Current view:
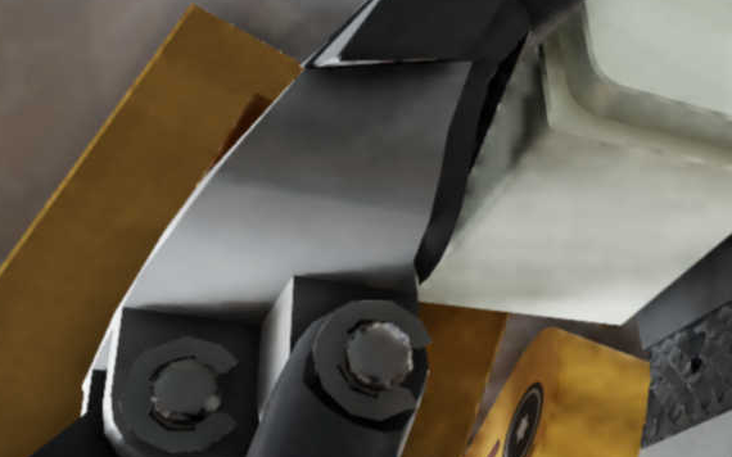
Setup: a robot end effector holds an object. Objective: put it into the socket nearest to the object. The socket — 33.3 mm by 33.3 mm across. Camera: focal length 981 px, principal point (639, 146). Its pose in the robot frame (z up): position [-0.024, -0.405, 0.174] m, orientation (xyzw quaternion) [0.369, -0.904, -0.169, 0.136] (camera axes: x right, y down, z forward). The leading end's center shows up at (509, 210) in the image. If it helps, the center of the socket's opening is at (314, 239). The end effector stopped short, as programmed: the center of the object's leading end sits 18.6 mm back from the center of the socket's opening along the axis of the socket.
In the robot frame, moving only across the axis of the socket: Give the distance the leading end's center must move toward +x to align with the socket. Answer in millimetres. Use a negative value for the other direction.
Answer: 18.2

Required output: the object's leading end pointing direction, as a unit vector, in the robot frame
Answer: [-0.21, 0.88, -0.42]

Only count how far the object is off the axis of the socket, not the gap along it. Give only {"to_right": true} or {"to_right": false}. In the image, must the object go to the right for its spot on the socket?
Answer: {"to_right": false}

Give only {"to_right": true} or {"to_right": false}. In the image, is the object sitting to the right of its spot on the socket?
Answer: {"to_right": true}

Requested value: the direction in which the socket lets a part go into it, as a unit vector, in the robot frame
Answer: [-0.16, 0.83, -0.54]

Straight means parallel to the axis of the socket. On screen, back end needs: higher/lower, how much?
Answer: Lower, 7.8°

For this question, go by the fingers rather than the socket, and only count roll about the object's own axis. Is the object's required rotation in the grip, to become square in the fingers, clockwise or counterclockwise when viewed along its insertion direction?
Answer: Clockwise

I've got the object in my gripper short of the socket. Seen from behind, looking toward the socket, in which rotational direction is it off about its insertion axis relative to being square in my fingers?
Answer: Counter-clockwise

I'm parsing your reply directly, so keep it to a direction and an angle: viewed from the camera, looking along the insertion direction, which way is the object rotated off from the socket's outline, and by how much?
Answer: counterclockwise 20.1°

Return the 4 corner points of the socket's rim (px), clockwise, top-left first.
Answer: (254, 91), (458, 200), (378, 399), (131, 290)

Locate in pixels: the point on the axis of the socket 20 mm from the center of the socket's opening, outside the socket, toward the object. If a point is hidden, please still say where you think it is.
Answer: (364, 179)

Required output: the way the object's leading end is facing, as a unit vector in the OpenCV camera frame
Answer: [-0.53, 0.55, 0.64]

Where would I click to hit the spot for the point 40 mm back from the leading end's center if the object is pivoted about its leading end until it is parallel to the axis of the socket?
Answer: (680, 63)

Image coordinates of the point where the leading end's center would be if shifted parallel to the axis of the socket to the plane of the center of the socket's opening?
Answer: (452, 259)

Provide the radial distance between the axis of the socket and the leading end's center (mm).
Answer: 20.5 mm
